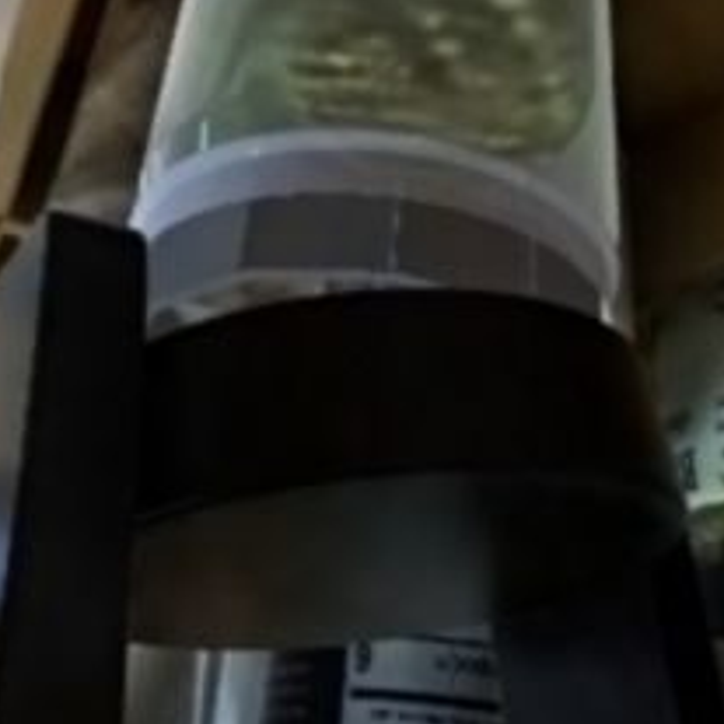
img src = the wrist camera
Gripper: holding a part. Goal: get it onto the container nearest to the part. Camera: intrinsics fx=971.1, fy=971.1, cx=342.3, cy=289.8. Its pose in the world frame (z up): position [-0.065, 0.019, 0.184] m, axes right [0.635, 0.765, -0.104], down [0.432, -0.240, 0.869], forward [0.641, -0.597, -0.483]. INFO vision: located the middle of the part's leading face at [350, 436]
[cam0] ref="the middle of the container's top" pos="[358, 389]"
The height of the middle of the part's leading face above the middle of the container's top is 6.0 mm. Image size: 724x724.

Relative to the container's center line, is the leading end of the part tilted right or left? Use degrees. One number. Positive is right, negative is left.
-12.1

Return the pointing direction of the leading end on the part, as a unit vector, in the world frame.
[-0.11, -0.19, -0.98]

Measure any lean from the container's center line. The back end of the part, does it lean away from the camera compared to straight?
No

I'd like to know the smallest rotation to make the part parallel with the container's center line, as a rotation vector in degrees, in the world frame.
[11, -6, 0]

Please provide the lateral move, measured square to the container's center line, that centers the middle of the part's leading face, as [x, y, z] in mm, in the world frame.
[2.9, -2.2, 0.0]

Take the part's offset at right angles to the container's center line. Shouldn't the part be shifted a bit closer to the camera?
No

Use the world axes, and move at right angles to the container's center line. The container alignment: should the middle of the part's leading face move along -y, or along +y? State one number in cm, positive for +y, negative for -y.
-0.2
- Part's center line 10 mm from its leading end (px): [364, 551]
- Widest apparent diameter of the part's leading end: 605 px
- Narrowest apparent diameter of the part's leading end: 240 px
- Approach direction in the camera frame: [0.10, -0.87, 0.48]
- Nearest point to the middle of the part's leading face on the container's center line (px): [352, 451]
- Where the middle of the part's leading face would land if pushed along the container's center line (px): [357, 373]
